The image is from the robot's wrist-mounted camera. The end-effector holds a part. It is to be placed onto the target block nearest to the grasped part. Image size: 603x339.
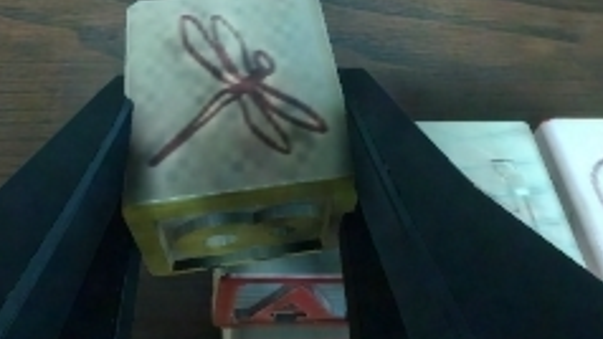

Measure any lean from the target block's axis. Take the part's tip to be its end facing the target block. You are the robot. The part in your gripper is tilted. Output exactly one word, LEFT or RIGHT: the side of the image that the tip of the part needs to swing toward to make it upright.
LEFT

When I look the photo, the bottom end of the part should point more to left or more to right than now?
left

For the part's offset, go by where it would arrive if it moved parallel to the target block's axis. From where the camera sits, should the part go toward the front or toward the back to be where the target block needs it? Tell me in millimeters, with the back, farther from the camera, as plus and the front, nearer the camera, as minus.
+4.1 mm

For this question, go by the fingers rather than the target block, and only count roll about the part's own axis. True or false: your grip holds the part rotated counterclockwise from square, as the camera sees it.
True

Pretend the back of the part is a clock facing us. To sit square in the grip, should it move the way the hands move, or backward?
It should move the way the hands move, 6.6°.

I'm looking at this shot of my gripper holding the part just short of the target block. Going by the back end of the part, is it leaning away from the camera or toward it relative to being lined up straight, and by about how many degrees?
Toward the camera, 4.4°

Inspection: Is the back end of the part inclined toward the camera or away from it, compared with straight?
The back end is inclined 4.4° toward the camera.

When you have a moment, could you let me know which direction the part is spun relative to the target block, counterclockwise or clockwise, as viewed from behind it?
Counterclockwise

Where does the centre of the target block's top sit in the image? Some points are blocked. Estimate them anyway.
(303, 183)

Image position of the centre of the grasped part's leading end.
(238, 164)

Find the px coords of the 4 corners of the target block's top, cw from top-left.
(225, 104), (368, 107), (398, 279), (222, 278)

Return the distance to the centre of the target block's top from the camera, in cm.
12.4 cm

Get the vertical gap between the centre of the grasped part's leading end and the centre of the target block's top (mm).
8.1 mm

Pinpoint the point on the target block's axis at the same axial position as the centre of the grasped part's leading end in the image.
(310, 163)

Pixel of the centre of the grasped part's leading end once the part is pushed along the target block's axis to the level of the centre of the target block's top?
(235, 185)

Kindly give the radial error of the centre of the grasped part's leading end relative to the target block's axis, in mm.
12.5 mm
